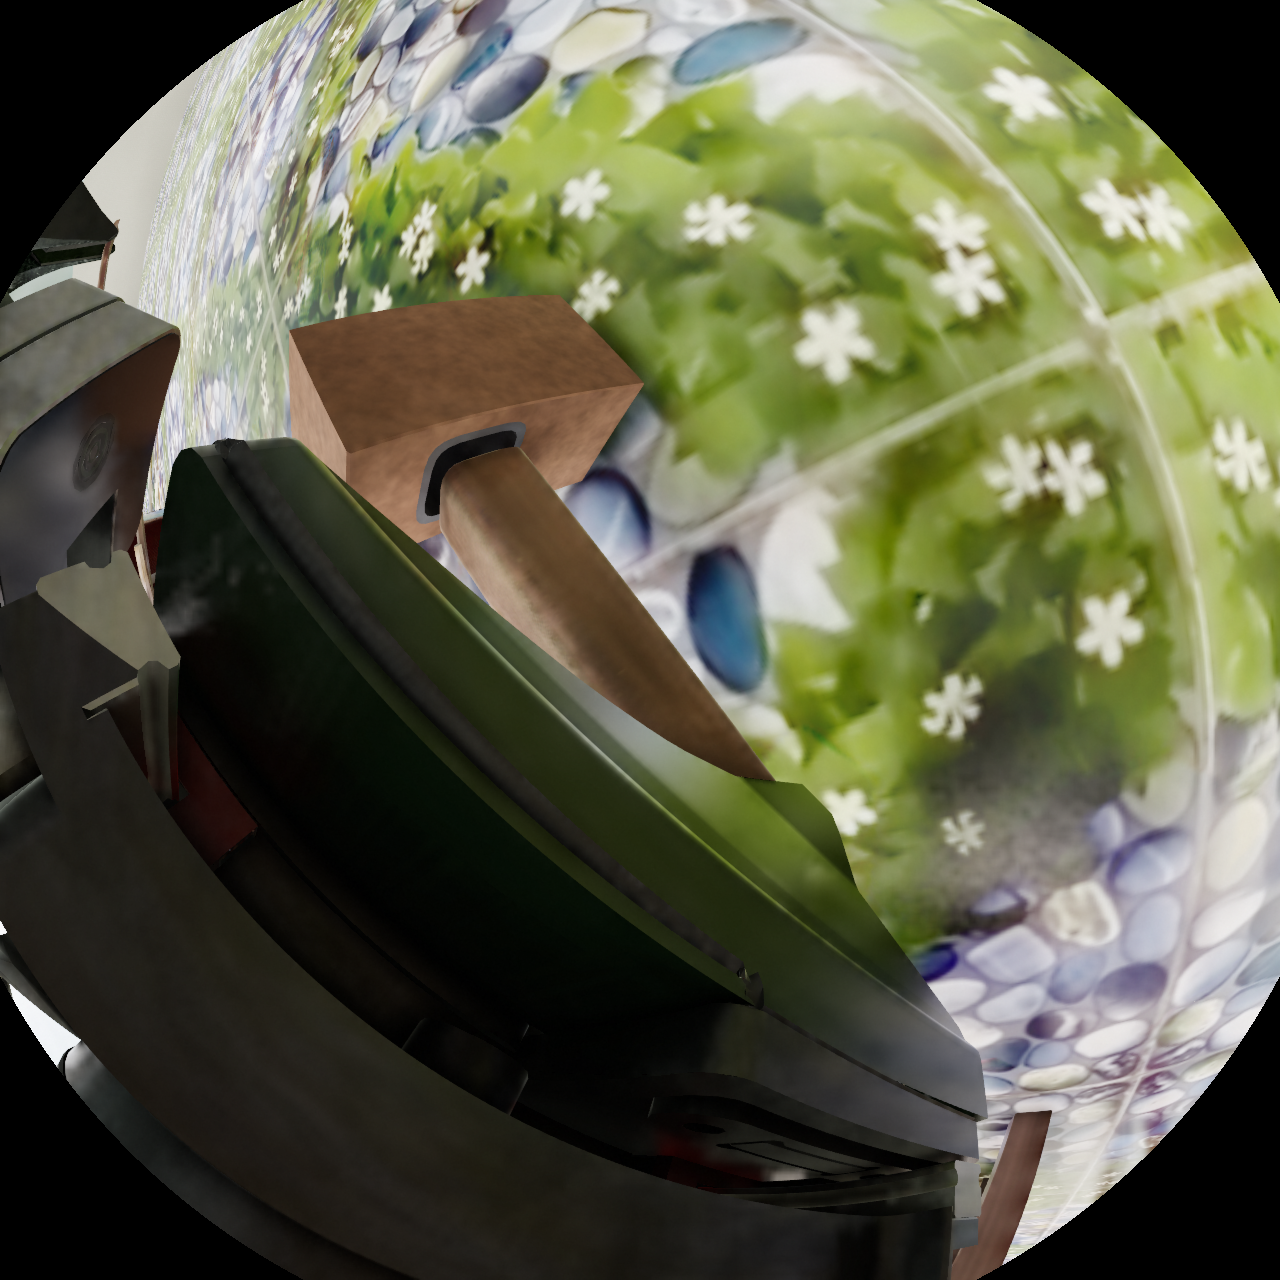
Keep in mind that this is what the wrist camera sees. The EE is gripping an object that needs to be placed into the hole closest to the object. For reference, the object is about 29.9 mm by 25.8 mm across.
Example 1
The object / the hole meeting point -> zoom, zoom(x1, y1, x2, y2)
zoom(310, 300, 770, 760)
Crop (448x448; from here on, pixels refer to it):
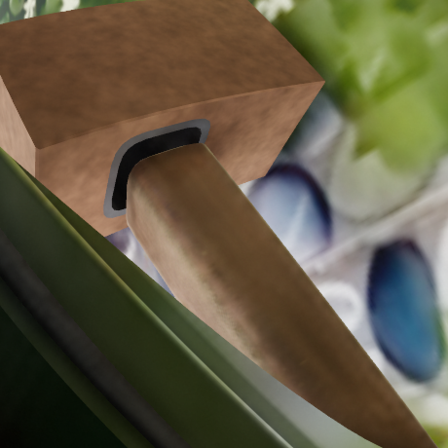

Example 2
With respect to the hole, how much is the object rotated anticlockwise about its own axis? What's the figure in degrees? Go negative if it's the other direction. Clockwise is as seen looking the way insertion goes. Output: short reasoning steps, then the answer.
Across its leading end, its midline runs from (126, 193) to (194, 168)
Matched to the hole, that would run from (126, 190) to (194, 171)
So it's rolled about 5° anticlockwise
Answer: 5

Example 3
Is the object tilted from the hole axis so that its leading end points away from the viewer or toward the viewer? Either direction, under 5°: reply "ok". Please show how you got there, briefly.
If it were straight, the object would be seen about 62° from end-on
It's seen about 55° from end-on
Its rear end leans 62 - 55 = 7° toward the viewer, so its leading end points away from the viewer
Answer: Away

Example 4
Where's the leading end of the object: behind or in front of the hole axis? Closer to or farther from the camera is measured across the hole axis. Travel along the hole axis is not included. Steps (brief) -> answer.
Leading end at (161, 180), hole at (155, 169)
Gap along the axis ≈ 1.8 mm
Pushed straight in, it lands at (158, 175)
Its miss has a component of 6.8 px away from the viewer
Scale that way ≈ 1.63 px/mm
Offset = 6.8 / 1.63 = 4.2 mm
Answer: Behind

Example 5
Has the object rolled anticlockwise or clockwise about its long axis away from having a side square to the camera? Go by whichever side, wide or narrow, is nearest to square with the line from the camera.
Clockwise
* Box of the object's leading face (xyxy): [125, 136, 201, 221]
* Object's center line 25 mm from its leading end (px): (203, 240)
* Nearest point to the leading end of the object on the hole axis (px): (158, 174)
